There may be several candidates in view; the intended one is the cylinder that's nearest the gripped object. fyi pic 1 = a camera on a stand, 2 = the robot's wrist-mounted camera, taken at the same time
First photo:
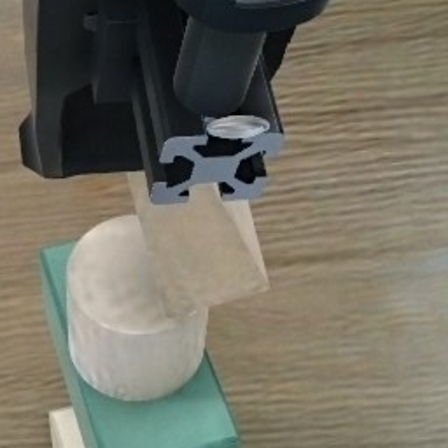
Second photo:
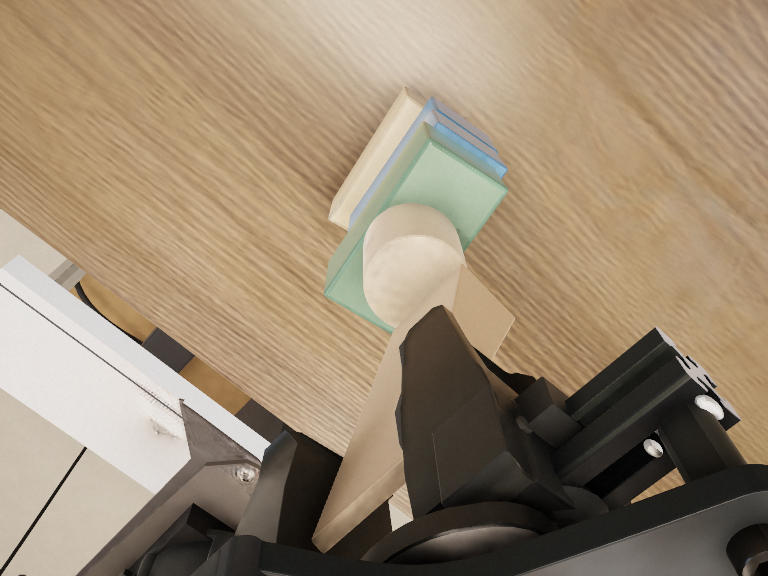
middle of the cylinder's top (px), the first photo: (138, 270)
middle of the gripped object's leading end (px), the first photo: (201, 246)
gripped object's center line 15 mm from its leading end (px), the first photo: (185, 210)
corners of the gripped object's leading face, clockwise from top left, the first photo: (143, 201), (233, 176), (263, 296), (167, 319)
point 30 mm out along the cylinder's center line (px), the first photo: (142, 180)
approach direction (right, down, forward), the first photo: [0.09, 0.55, 0.83]
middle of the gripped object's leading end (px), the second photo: (451, 321)
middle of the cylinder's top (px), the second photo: (416, 285)
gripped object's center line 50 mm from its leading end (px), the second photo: (416, 389)
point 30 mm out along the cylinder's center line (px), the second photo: (423, 333)
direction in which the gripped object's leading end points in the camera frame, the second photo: [0.23, -0.24, 0.94]
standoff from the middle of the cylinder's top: 5.9 mm
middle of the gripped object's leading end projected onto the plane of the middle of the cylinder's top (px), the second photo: (449, 312)
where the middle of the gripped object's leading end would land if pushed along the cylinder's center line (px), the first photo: (199, 262)
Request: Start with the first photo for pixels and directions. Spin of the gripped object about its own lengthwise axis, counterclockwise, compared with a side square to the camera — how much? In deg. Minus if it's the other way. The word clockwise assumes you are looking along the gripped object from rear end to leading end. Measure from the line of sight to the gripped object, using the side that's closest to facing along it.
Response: -9
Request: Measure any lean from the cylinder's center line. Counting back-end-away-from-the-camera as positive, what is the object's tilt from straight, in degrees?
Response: -7 degrees
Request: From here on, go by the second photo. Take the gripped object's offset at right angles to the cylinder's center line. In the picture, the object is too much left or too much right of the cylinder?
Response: Too much right
